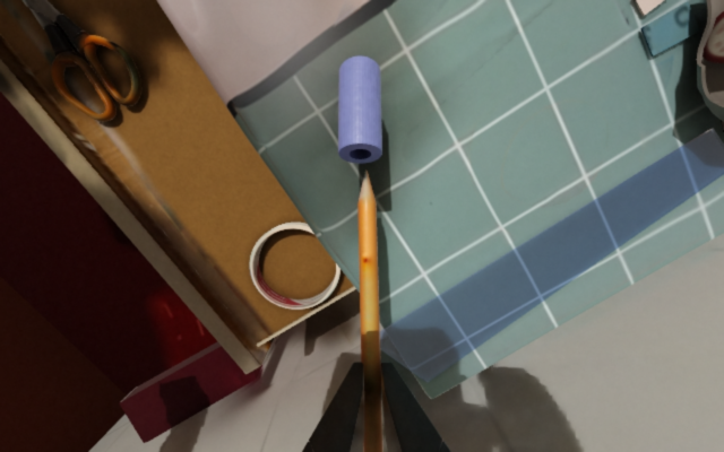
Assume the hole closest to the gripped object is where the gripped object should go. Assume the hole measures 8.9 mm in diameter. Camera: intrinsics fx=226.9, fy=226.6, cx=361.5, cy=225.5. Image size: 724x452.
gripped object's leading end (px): (366,169)
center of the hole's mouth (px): (360,154)
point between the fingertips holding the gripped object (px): (370,373)
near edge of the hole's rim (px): (360,148)
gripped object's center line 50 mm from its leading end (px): (369,291)
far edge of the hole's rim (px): (360,159)
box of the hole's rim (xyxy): [349, 149, 371, 159]
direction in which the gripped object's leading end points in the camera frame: [-0.02, -1.00, 0.08]

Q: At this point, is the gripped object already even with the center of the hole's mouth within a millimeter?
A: no
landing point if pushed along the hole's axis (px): (366,160)
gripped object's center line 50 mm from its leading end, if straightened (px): (367,292)

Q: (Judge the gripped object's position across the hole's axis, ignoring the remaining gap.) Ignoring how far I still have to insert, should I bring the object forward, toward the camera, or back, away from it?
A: I should bring it forward.

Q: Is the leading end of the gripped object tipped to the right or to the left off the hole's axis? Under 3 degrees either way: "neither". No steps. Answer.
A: neither

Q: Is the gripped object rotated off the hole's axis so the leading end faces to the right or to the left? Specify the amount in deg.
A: left, 1 degree

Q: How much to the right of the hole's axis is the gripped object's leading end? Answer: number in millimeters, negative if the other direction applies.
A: 2.3

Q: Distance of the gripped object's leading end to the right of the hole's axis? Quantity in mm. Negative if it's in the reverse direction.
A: 2.3

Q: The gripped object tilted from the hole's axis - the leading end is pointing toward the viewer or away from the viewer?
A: toward

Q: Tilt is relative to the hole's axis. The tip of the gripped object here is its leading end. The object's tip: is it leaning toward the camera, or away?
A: toward
